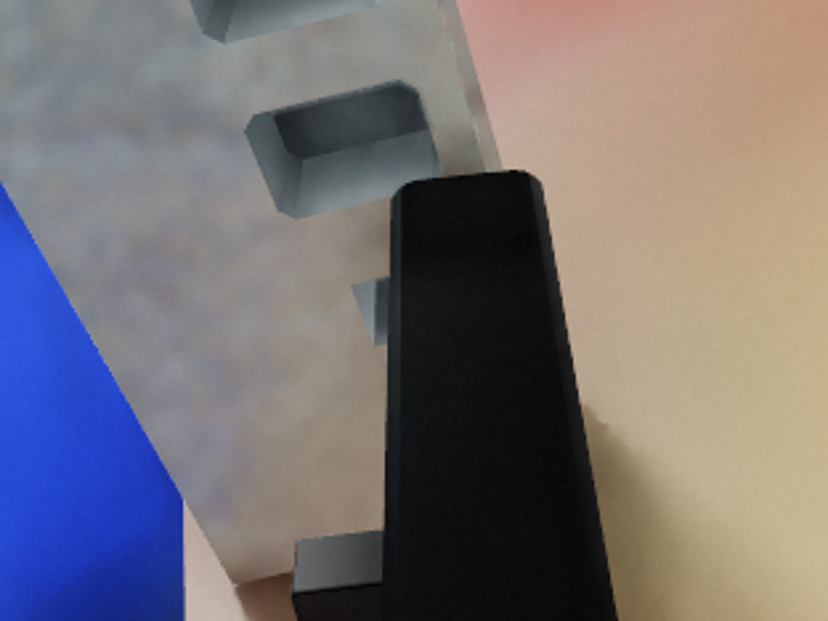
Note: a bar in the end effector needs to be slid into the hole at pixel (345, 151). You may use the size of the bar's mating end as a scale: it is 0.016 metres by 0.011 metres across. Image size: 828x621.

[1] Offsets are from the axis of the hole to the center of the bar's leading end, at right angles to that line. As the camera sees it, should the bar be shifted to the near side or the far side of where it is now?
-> the near side

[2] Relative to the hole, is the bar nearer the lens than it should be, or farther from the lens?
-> Farther

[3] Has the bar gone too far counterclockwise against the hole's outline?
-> No

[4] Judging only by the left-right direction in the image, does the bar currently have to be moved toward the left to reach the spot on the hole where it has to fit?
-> Yes
